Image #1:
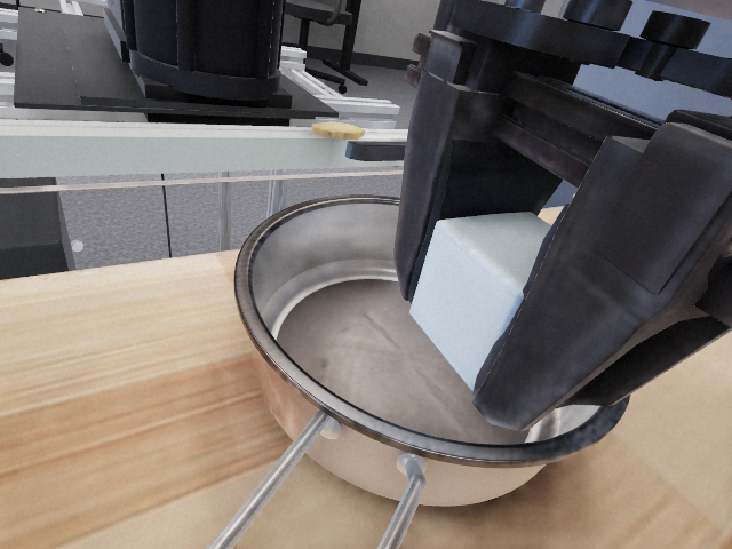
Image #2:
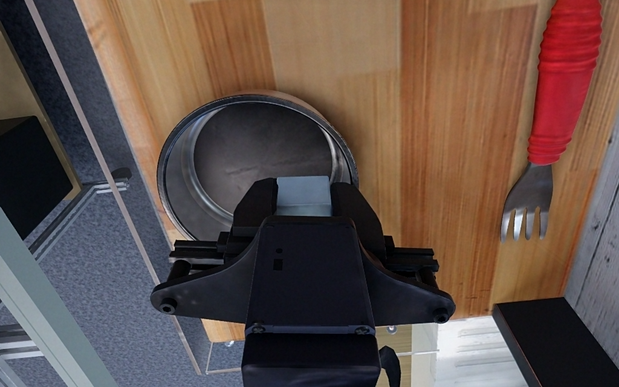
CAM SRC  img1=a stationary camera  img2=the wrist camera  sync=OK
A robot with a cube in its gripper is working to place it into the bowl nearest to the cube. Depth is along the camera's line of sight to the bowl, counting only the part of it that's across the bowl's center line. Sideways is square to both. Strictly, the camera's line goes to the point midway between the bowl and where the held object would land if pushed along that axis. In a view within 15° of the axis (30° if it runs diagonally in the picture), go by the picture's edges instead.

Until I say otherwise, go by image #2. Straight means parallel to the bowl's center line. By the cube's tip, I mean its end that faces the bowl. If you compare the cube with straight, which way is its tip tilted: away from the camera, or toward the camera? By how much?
Toward the camera, 2.2 degrees
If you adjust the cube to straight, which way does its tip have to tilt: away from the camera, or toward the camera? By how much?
Away from the camera, 2.2 degrees
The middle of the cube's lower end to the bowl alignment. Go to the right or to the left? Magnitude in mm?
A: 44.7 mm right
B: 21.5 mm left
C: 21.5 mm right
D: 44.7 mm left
B
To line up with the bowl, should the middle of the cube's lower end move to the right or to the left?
Left
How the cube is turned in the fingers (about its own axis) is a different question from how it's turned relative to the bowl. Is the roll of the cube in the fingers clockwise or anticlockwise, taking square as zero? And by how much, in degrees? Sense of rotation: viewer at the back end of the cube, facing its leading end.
5.4° anticlockwise
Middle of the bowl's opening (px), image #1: (433, 282)
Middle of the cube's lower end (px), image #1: (484, 337)
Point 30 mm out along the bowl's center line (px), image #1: (476, 169)
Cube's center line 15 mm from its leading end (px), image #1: (510, 280)
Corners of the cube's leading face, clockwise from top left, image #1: (406, 312), (491, 293), (566, 364), (474, 397)
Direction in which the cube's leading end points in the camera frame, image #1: [-0.17, 0.80, 0.57]
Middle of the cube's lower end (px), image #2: (304, 197)
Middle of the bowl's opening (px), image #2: (258, 193)
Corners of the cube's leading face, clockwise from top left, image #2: (276, 176), (328, 174), (329, 217), (281, 219)
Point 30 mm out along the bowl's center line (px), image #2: (252, 231)
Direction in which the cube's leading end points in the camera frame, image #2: [0.00, -0.56, 0.83]
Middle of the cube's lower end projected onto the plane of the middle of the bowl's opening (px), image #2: (304, 195)
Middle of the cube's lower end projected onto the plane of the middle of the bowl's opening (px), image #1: (480, 344)
